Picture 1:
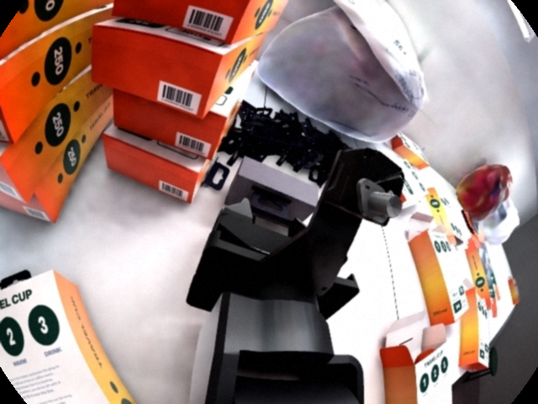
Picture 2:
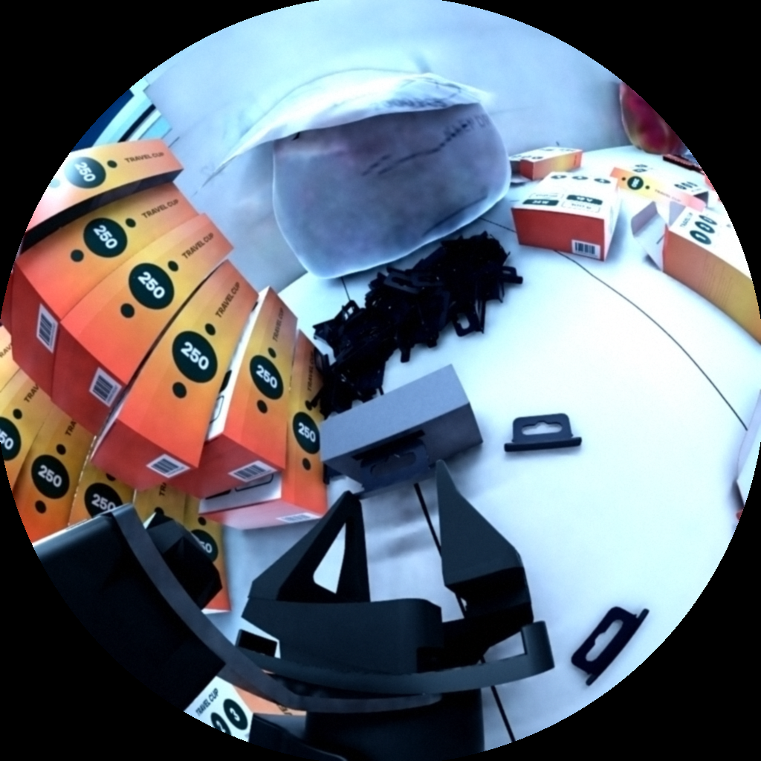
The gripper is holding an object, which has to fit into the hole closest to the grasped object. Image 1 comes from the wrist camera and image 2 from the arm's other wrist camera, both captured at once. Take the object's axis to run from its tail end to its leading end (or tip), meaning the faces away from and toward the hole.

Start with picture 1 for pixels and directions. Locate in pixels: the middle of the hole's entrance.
(271, 195)

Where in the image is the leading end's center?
(271, 197)

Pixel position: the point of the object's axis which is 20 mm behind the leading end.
(268, 211)

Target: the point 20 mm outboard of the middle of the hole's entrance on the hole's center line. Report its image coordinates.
(269, 209)

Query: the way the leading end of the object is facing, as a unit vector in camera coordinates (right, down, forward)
[0.13, -0.75, 0.64]

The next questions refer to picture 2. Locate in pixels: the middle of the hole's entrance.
(387, 446)

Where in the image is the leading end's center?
(390, 448)

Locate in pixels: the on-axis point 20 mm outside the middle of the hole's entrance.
(393, 477)

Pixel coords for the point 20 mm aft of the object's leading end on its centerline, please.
(395, 479)

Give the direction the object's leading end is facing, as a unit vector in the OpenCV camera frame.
[-0.14, -0.71, 0.69]

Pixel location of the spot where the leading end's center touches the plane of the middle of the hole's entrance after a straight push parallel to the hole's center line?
(389, 447)

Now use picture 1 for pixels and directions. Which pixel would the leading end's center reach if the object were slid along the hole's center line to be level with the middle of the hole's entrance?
(271, 196)

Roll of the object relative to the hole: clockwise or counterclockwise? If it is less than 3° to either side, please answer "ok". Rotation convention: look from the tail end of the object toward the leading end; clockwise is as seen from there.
ok

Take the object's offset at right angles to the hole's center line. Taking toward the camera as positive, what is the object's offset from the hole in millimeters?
-2.3 mm

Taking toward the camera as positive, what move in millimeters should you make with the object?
2.3 mm

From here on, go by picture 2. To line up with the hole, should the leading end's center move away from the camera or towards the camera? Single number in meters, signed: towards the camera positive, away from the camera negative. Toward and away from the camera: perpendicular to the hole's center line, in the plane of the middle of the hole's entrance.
0.0018

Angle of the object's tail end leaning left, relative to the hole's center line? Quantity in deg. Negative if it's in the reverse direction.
1
